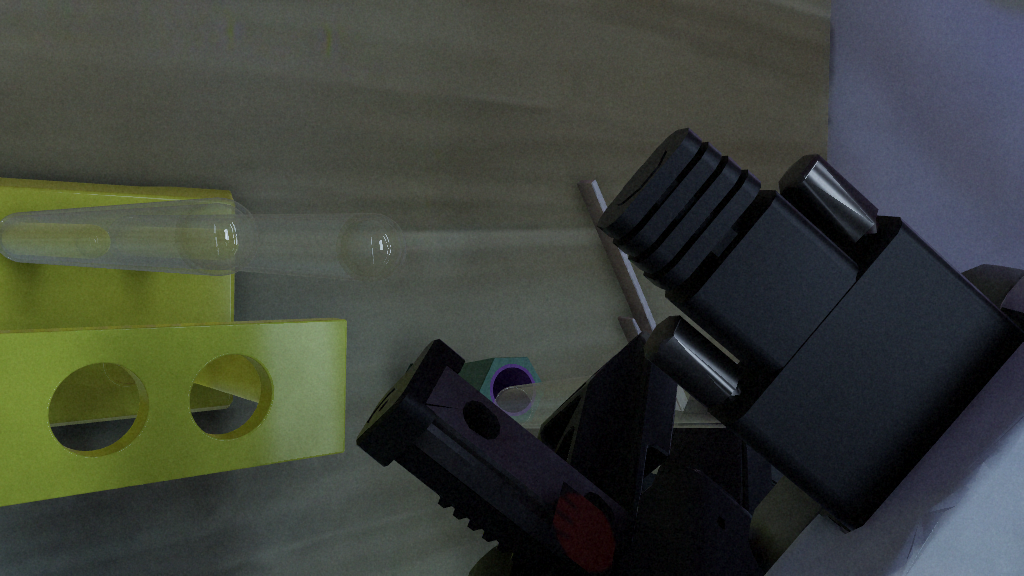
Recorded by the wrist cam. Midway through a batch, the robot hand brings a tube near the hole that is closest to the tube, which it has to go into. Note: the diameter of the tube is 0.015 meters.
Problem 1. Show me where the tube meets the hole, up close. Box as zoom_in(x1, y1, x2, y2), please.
zoom_in(440, 330, 630, 520)
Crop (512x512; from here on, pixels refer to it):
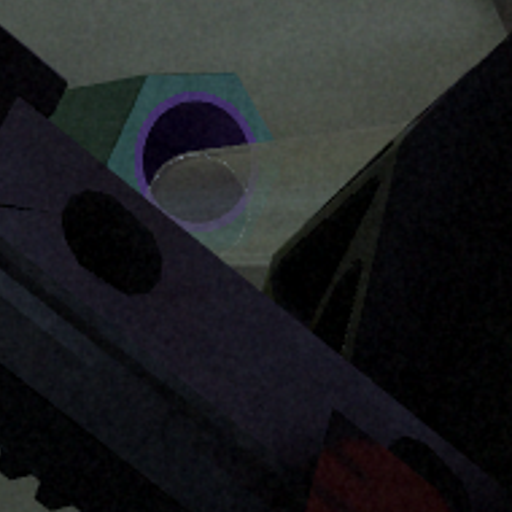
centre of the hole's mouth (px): (197, 161)
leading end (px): (198, 208)
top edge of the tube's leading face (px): (193, 151)
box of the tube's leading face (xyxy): [144, 151, 252, 265]
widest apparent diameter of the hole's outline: 123 px
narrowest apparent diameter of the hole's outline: 107 px
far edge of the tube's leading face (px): (252, 203)
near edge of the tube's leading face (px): (144, 213)
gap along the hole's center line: 2.5 mm
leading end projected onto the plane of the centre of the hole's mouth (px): (190, 208)
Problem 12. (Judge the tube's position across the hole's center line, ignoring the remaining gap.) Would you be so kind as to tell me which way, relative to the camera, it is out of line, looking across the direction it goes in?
Toward the camera
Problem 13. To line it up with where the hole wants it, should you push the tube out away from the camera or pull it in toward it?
Push out
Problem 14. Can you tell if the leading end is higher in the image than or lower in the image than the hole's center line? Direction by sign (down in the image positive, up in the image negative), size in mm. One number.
6.1
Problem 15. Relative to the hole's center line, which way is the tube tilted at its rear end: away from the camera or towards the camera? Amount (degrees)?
11 degrees towards
